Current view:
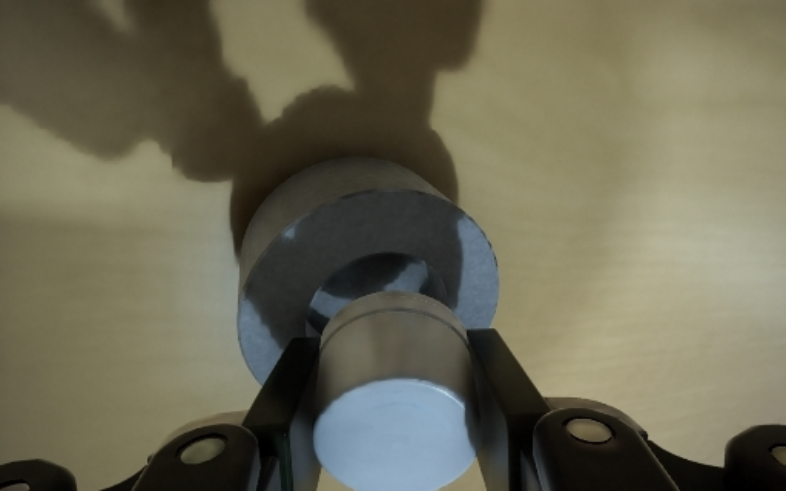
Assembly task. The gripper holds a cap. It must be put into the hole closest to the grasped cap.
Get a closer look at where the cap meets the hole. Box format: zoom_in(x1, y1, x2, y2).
zoom_in(190, 170, 500, 480)
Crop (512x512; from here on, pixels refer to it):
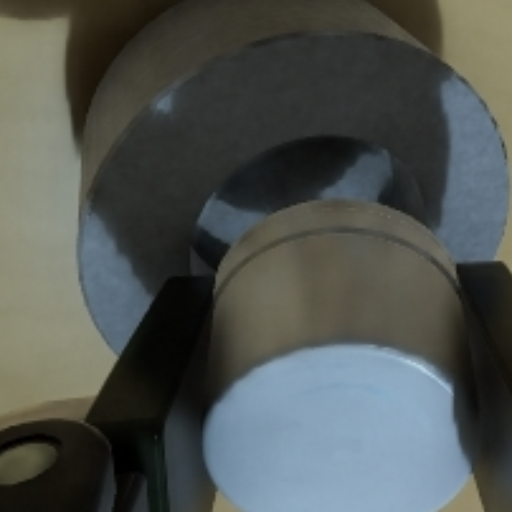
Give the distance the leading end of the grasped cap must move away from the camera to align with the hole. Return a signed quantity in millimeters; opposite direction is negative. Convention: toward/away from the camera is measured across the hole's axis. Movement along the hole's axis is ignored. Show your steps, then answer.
Leading end at (337, 302), hole at (313, 244)
Gap along the axis ≈ 13.2 mm
Pushed straight in, it lands at (311, 246)
Its miss has a component of 0.9 px farther from the camera
Scale that way ≈ 5.36 px/mm
Offset = 0.9 / 5.36 = 0.2 mm
=> -0.2
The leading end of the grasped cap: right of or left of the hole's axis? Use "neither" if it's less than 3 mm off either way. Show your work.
Leading end at (337, 302), hole at (313, 244)
Gap along the axis ≈ 13.2 mm
Pushed straight in, it lands at (311, 246)
Its miss has a component of 2.6 px left
Scale that way ≈ 6.75 px/mm
Offset = 2.6 / 6.75 = 0.4 mm
=> neither
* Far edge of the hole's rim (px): (350, 325)
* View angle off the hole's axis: 38°
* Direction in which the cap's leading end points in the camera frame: [-0.02, -0.43, 0.90]
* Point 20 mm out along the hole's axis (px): (355, 334)
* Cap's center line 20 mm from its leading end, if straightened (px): (391, 419)
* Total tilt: 16°
